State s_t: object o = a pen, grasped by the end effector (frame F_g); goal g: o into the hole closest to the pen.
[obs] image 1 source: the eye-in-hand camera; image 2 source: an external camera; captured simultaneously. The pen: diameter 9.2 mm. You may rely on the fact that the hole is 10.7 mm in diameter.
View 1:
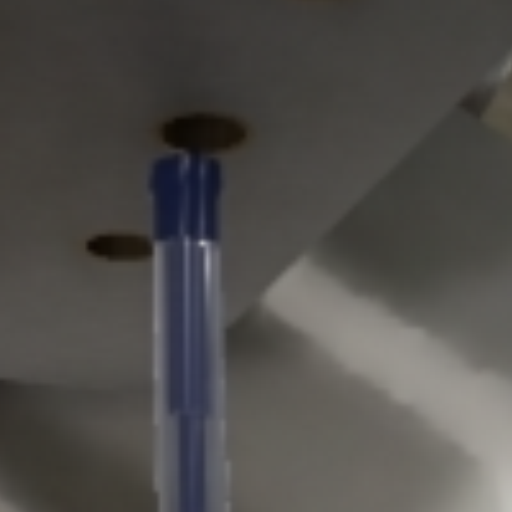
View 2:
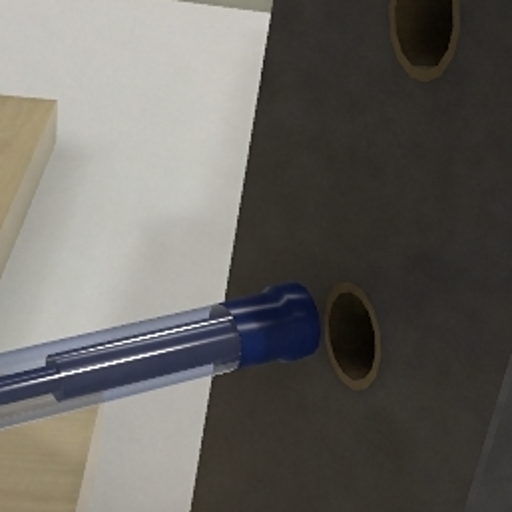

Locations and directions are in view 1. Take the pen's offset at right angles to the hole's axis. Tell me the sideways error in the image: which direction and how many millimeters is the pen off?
Left, 2.0 mm
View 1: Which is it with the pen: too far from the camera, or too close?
Too close to the camera, 2.3 mm.
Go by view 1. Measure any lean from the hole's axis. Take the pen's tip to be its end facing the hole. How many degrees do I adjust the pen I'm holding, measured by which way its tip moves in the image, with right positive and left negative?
2°
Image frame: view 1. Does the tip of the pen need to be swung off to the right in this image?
Yes.
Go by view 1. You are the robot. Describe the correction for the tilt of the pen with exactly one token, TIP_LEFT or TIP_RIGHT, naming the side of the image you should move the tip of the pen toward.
TIP_RIGHT
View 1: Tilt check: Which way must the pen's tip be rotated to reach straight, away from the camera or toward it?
The tip must be rotated 4° away from the camera.
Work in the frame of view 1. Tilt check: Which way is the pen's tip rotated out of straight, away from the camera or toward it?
The tip is rotated 4° toward the camera.
